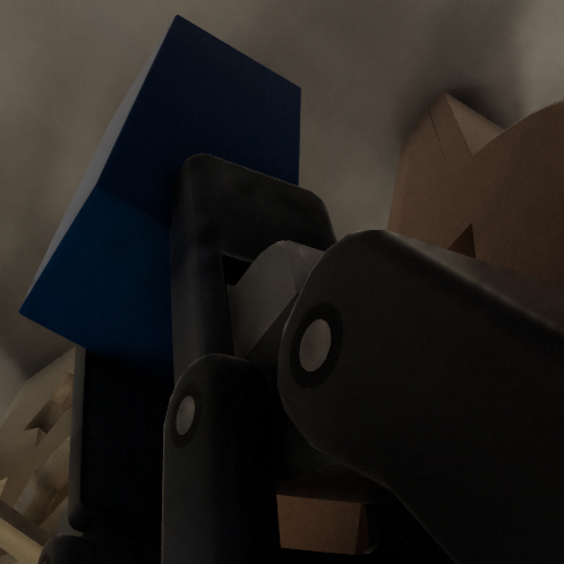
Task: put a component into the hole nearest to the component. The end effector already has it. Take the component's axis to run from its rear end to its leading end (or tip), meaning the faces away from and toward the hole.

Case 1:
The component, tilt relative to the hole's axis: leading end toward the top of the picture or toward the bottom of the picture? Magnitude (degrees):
3° up

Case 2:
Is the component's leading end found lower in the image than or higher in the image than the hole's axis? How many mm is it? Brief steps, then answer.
Leading end at [253, 225], hole at [423, 379]
Gap along the axis ≈ 40.1 mm
Pushed straight in, it lands at [439, 328]
Its miss has a component of 52.4 px toward the top of the picture
Scale that way ≈ 5.47 px/mm
Offset = 52.4 / 5.47 = 9.6 mm
Final answer: 9.6 mm higher

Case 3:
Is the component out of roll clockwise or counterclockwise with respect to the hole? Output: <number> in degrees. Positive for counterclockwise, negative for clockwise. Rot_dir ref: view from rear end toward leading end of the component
+1

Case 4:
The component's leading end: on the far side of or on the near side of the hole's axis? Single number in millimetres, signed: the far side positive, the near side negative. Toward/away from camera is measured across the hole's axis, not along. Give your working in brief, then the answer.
Leading end at [253, 225], hole at [423, 379]
Gap along the axis ≈ 40.1 mm
Pushed straight in, it lands at [439, 328]
Its miss has a component of 10.3 px to the far side
Scale that way ≈ 2.31 px/mm
Offset = 10.3 / 2.31 = 4.5 mm
Final answer: +4.5

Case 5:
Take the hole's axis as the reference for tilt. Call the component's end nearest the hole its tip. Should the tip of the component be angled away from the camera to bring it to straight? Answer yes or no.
no

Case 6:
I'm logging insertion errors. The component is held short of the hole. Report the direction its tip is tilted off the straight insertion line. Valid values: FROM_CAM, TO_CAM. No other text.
FROM_CAM
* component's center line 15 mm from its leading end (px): [178, 185]
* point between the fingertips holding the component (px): [192, 265]
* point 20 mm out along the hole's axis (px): [329, 331]
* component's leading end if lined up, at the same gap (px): [228, 275]
